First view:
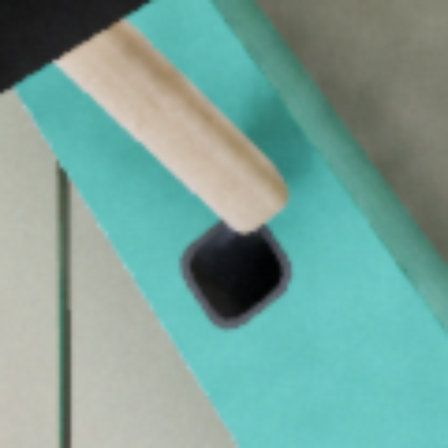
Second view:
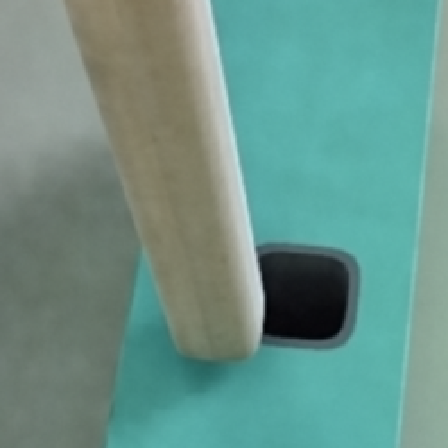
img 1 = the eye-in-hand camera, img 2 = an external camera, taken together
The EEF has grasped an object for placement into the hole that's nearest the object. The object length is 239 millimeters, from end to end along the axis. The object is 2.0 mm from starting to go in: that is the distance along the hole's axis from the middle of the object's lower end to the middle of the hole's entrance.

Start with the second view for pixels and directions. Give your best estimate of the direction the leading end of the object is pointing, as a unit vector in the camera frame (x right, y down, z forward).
[0.05, 0.32, 0.95]
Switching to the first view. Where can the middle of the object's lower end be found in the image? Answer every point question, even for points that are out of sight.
(253, 195)
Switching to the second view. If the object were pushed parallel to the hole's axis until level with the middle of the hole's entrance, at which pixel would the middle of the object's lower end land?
(220, 332)
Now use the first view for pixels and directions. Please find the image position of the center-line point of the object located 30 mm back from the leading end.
(143, 92)
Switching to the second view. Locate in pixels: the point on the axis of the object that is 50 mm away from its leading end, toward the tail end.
(161, 78)
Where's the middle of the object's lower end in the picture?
(219, 322)
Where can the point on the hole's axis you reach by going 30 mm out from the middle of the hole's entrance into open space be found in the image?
(298, 115)
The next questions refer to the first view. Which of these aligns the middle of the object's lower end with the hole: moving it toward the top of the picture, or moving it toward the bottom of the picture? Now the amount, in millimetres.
Down, 8.0 mm
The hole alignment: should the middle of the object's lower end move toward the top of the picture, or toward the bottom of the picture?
Down
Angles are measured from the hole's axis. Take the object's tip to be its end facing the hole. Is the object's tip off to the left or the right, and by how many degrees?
The right, 4°
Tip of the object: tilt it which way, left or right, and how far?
4° to the left
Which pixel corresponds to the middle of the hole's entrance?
(235, 269)
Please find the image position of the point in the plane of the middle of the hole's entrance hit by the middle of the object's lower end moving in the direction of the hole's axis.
(259, 199)
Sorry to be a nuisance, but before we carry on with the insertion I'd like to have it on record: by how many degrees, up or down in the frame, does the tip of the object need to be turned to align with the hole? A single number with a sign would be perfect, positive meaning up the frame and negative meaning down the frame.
+9°
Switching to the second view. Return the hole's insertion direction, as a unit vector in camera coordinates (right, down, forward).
[0.01, 0.47, 0.88]
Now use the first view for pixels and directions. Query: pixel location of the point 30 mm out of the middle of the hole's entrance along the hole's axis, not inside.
(139, 208)
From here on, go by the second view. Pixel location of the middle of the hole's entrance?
(297, 295)
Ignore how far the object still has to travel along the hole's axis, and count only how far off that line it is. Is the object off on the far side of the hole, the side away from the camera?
No
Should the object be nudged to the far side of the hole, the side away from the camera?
Yes
